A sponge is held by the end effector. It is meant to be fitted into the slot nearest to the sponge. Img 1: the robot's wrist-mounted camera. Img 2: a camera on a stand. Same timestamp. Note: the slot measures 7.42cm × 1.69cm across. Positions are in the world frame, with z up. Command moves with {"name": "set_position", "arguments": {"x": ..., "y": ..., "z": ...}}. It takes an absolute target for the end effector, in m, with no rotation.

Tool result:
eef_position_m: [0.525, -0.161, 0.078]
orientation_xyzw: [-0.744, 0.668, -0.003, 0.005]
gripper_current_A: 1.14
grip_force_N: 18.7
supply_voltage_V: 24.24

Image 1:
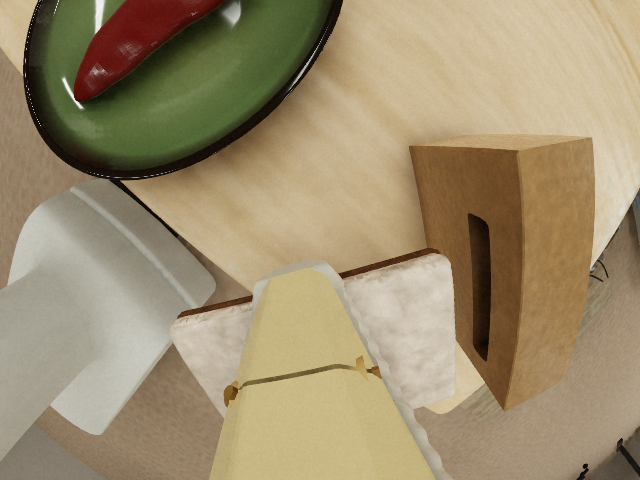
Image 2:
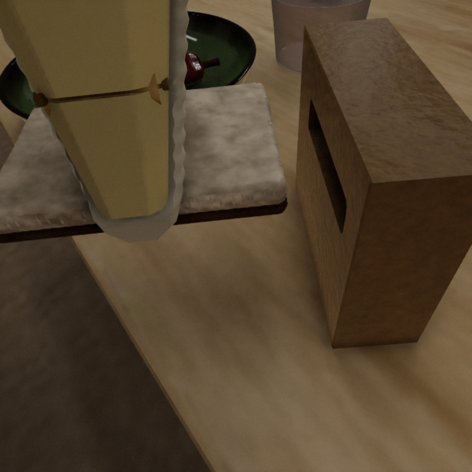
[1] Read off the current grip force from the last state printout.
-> 18.7 N
